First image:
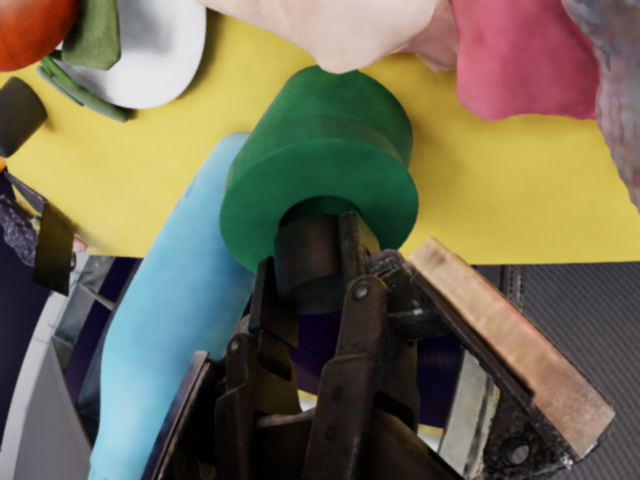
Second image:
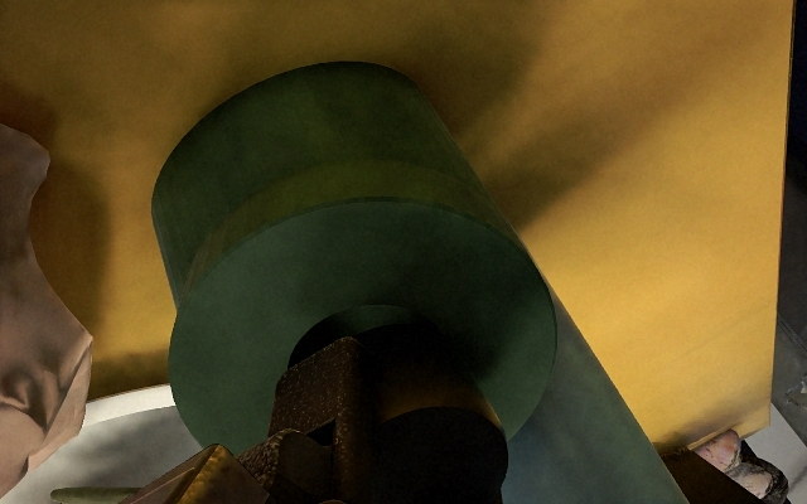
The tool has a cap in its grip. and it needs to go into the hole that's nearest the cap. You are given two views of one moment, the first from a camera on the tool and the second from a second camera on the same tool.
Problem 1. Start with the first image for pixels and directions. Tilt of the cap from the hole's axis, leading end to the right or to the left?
left

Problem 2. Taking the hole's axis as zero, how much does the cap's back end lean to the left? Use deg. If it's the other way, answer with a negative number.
-3.3

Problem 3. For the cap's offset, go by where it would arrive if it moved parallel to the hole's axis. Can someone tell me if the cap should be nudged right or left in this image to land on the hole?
It should be nudged right.

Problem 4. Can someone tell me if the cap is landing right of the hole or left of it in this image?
It's landing left of it.

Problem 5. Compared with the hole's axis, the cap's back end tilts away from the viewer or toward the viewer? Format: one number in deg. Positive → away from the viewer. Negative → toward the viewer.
7.6

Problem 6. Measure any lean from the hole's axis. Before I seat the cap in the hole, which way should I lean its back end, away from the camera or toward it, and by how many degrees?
Toward the camera, by 7.6 degrees.

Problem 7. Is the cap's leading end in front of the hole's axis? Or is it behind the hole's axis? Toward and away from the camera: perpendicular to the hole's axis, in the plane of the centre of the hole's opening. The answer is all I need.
behind

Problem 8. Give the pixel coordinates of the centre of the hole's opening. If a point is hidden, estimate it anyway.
(321, 228)

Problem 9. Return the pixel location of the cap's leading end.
(314, 241)

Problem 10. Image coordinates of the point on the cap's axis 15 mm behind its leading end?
(321, 270)

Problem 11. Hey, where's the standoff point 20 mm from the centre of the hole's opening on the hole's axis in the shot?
(328, 264)

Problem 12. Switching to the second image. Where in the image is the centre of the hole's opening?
(371, 373)

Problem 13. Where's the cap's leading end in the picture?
(389, 393)

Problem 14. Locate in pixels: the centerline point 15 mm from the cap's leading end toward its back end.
(406, 436)

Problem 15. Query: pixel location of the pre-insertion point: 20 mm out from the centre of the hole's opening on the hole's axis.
(381, 437)

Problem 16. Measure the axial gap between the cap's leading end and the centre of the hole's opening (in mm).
4

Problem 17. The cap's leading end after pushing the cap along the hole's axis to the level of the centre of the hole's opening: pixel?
(387, 382)

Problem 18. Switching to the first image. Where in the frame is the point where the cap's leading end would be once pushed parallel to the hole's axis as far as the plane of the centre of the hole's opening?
(314, 234)

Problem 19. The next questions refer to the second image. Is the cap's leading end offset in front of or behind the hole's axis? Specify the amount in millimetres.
4 mm behind

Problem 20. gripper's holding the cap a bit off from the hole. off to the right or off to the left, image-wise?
to the right

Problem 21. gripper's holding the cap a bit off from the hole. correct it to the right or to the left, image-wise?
to the left
